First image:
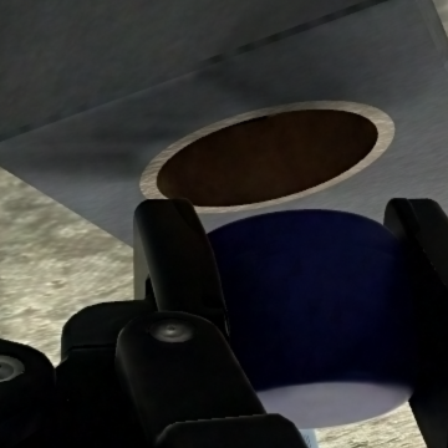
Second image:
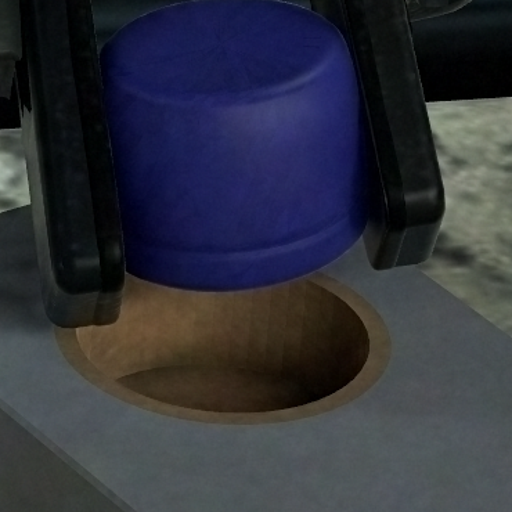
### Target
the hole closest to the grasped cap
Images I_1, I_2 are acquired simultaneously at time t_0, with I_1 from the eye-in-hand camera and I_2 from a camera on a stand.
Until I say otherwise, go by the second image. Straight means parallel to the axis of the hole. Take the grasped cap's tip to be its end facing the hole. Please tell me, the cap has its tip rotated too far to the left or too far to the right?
Too far to the right.
